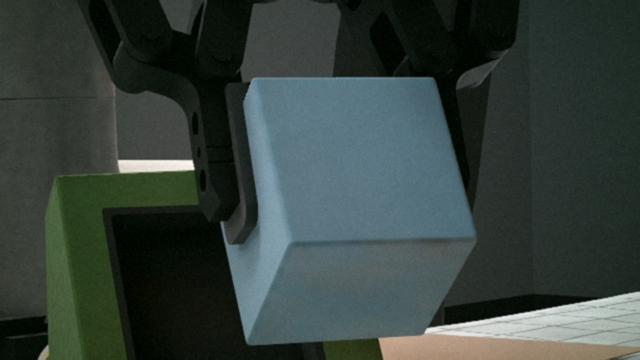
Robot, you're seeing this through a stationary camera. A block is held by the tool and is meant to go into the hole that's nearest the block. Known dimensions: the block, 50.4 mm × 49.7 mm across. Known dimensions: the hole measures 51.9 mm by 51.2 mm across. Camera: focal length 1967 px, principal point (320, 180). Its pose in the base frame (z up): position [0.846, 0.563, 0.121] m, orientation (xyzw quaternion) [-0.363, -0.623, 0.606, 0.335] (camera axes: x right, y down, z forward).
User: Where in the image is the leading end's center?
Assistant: (316, 260)

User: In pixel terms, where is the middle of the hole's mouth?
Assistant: (214, 290)

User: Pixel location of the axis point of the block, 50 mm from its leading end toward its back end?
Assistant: (364, 157)

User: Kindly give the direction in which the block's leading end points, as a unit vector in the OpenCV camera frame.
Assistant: [-0.24, 0.54, 0.80]

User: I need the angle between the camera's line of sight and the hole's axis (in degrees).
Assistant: 31 degrees

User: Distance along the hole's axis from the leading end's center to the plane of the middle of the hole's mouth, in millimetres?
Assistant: 28 mm

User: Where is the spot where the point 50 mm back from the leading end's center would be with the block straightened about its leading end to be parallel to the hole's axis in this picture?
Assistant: (364, 160)

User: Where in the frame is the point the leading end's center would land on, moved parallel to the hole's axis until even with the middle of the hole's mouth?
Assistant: (293, 309)

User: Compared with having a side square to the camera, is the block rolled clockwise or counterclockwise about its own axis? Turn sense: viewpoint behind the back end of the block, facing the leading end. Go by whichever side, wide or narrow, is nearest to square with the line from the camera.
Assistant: Counterclockwise

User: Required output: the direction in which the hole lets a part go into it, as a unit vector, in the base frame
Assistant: [-0.55, -0.62, -0.56]

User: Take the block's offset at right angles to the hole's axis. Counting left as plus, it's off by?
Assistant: -22 mm

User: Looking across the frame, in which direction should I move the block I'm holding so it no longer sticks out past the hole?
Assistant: To the left.

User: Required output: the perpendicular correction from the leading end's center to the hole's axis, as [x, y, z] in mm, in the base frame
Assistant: [13.4, -17.4, 6.1]

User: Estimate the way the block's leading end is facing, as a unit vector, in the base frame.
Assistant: [-0.54, -0.62, -0.57]
